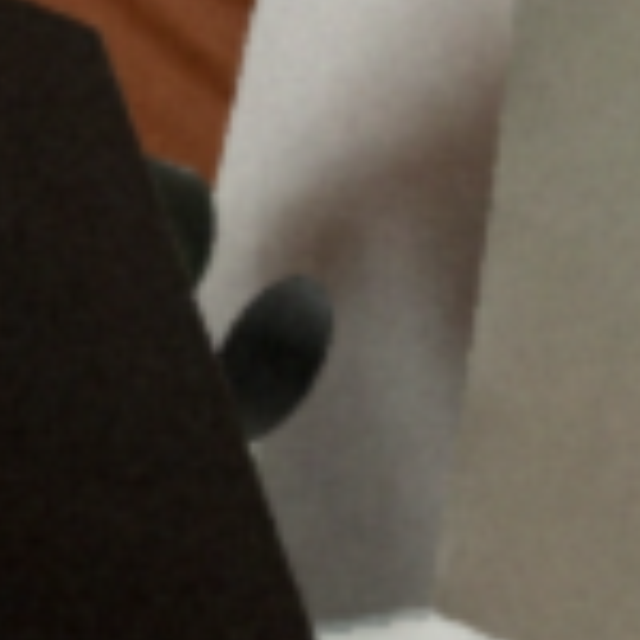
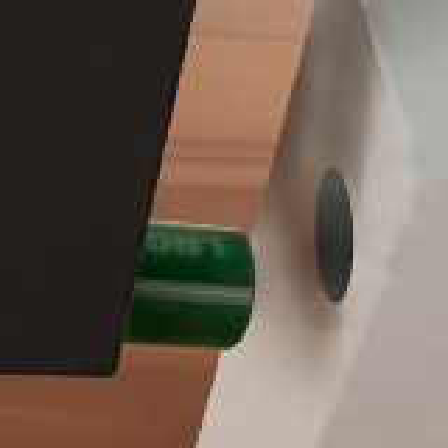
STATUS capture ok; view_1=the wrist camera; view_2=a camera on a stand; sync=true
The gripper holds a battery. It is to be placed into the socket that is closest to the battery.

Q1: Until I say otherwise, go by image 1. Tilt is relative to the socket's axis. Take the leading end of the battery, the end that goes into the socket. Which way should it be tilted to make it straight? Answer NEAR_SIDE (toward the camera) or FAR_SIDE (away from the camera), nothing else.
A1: NEAR_SIDE
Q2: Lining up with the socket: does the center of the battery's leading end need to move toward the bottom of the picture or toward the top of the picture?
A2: down
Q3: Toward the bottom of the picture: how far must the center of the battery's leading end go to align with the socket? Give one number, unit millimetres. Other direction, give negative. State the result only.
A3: 3.1
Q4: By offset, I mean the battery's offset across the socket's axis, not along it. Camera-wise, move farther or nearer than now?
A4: Nearer
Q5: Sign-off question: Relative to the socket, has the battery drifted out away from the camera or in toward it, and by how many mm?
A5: Out away from the camera, 3.9 mm
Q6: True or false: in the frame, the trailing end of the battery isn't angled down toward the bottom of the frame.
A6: False
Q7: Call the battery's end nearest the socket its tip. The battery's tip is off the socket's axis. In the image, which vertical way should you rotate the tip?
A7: Down
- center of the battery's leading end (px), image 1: (168, 249)
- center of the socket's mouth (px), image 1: (267, 358)
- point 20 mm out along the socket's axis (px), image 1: (14, 223)
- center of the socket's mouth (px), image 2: (333, 235)
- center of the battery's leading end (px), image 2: (235, 289)
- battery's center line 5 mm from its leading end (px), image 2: (180, 285)
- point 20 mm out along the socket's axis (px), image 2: (97, 242)
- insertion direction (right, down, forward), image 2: [0.98, -0.03, 0.19]
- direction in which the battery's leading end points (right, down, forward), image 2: [0.94, 0.08, 0.32]
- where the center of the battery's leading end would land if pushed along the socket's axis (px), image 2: (326, 286)
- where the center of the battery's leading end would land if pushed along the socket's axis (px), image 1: (262, 300)
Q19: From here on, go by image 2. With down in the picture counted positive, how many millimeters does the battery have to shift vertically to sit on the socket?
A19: -4.3 mm
